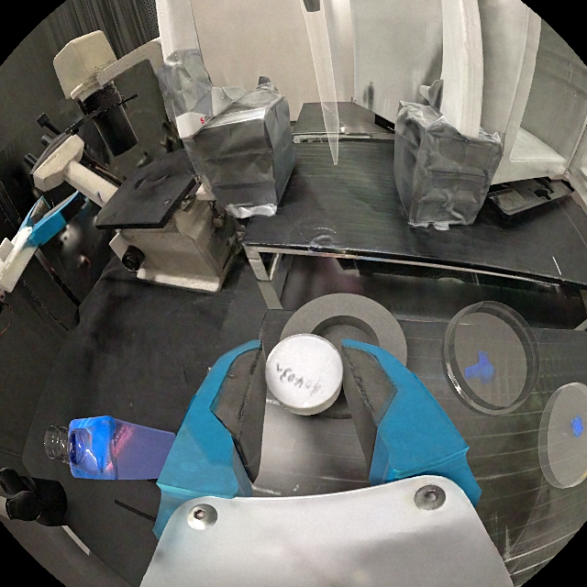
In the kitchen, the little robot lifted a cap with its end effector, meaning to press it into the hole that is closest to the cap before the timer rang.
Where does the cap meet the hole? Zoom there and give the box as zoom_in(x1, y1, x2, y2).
zoom_in(160, 260, 390, 490)
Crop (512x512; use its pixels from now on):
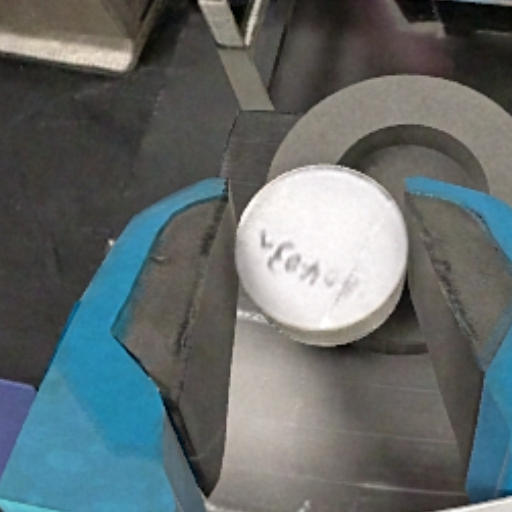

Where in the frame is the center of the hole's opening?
(408, 196)

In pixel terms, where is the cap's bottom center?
(326, 268)

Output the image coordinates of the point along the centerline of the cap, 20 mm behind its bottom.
(321, 248)

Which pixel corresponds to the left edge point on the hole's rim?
(325, 201)

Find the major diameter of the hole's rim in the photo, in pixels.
163 px

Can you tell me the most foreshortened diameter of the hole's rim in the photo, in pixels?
152 px

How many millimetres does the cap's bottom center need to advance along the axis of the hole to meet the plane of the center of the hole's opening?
4.7 mm

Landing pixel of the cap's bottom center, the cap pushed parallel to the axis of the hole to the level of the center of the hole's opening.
(328, 272)

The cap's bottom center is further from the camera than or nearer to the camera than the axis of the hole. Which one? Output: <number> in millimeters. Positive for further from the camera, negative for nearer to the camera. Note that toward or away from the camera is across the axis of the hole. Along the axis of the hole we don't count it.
-20.3

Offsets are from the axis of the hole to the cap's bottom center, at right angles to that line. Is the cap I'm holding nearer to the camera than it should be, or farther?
It's nearer than it should be.

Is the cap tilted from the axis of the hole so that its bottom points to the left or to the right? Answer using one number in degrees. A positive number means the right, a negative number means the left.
-1

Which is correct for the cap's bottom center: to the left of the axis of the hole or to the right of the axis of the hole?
left

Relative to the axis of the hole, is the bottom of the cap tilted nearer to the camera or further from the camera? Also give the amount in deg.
further, 1°
